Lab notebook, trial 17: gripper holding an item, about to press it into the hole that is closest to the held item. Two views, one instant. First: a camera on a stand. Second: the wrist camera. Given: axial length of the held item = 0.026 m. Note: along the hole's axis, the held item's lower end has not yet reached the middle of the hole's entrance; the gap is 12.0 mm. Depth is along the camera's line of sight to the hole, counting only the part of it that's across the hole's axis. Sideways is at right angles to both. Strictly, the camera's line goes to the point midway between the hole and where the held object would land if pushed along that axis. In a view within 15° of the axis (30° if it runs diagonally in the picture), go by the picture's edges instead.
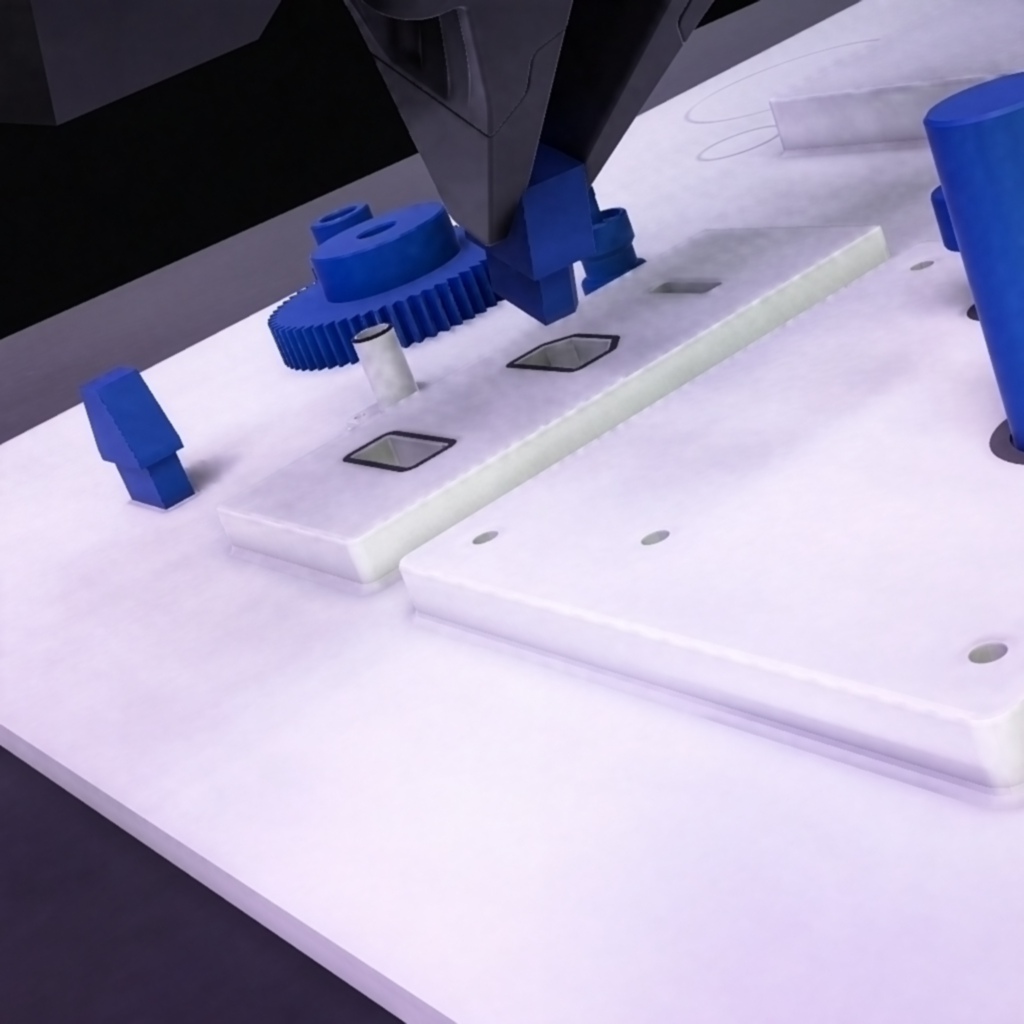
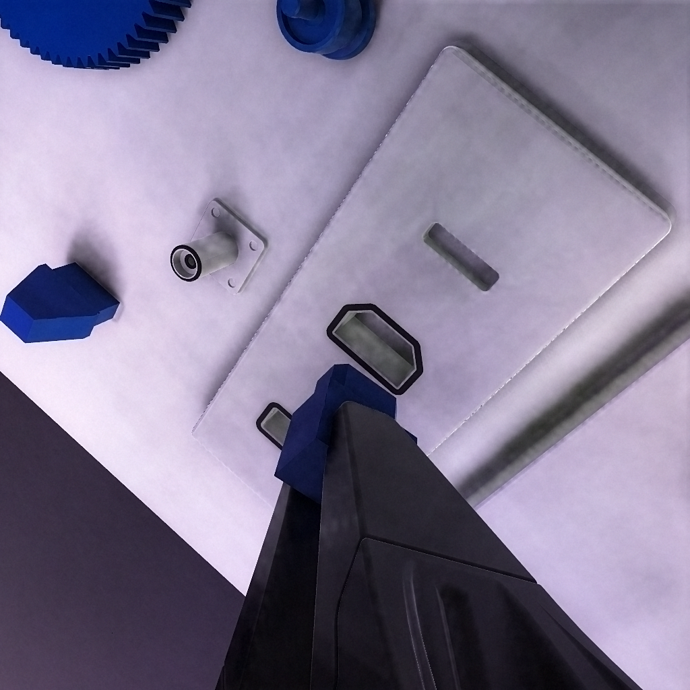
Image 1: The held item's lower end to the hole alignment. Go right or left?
right
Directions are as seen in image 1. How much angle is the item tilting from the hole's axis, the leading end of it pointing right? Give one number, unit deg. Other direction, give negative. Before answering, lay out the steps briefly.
Leading end at [538, 299]
10 mm back along its center line: [529, 246]
If it were straight, that would be at [517, 244]
The difference has a component of 10.5 px right
At about 6.05 px/mm, that's 10.5 / 6.05 = 1.7 mm
Its back end leans asin(1.7 / 10) = 10° that way, so its leading end points left
So: -10
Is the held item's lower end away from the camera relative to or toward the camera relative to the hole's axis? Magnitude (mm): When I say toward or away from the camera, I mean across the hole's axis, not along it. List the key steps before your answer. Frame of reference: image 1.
Image 1: leading end at [538, 299], hole at [568, 351]
Image 2: leading end at [360, 392], hole at [378, 345]
Let g be the gap along the axis, d the offset away from image 1's camera, and s the offset to the right in image 1
s ≈ -1.7 mm
In image 1 it looks 10.1 mm out along the axis: 0.96 g + 0.27 d = 10.1
In image 2 it looks 4.0 mm across the axis (right is positive): -0.88 d + 0.48 s = 4.0
Solving: g = 12.1 mm, d = -5.5 mm
So: toward, 5.5 mm
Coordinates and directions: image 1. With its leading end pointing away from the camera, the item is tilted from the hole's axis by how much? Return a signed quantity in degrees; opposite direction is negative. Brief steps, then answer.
If it were straight, the item would be seen about 76° from end-on
It's seen about 60° from end-on
Its back end leans 76 - 60 = 16° toward the camera, so its leading end points away from the camera
So: 16
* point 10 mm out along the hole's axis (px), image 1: [548, 299]
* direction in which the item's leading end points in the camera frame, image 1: [0.14, 0.80, 0.59]
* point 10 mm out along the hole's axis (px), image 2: [361, 363]
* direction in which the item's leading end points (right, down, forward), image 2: [0.12, -0.55, 0.82]
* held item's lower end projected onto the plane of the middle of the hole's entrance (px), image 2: [380, 368]
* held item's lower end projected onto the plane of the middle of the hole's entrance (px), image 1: [562, 363]
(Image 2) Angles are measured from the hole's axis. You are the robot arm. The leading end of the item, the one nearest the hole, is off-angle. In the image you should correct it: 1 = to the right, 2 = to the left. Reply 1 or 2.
1
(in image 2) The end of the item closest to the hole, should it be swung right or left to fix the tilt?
It should be swung right.
